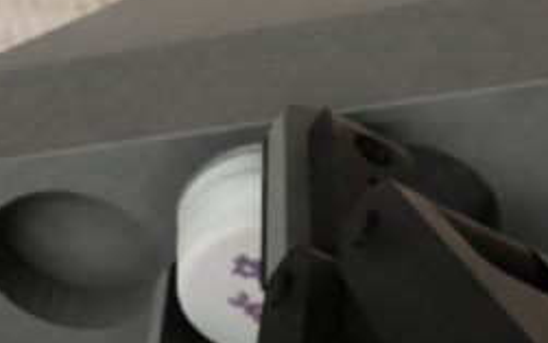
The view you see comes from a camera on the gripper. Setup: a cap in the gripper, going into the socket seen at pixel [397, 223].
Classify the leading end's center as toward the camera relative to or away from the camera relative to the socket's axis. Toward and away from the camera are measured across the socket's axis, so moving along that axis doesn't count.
toward

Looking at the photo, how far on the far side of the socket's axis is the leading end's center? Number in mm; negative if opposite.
-3

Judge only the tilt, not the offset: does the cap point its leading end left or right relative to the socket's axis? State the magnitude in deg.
5° left

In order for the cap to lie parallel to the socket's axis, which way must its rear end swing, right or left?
left
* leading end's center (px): (270, 215)
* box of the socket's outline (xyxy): [297, 144, 500, 295]
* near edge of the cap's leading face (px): (272, 142)
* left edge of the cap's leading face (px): (177, 214)
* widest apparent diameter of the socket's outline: 203 px
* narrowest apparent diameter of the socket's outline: 151 px
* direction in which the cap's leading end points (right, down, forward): [0.01, -0.55, 0.84]
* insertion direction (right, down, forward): [0.10, -0.55, 0.83]
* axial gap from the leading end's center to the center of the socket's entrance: 4 mm
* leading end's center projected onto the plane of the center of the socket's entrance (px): (272, 200)
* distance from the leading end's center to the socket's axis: 22 mm
